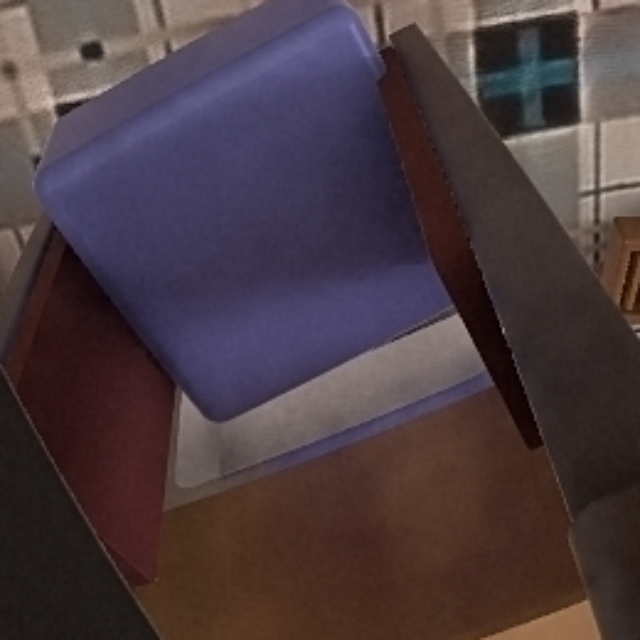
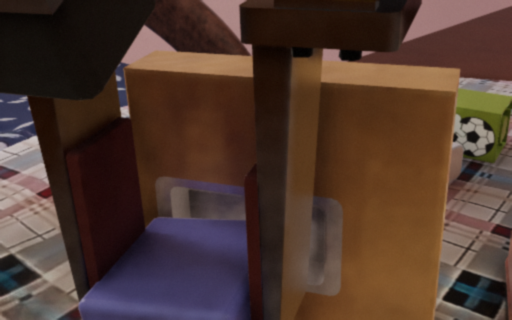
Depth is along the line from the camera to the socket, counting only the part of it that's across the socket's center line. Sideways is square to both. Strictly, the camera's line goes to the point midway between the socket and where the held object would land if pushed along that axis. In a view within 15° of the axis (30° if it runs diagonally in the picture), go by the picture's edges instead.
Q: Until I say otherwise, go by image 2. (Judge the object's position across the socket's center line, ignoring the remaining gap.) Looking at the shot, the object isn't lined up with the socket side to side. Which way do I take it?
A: Right
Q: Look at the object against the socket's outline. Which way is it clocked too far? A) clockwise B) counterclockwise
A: B
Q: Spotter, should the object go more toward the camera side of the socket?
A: Yes
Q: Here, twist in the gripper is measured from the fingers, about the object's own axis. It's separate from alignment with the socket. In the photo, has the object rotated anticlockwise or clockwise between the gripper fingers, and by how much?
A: It has rotated 7.6° anticlockwise between the fingers.
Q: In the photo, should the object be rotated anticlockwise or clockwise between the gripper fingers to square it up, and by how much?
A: It should be rotated 7.6° clockwise between the fingers.
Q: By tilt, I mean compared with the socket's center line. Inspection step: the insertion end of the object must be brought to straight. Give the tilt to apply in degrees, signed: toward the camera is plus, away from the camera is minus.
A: -1.7°
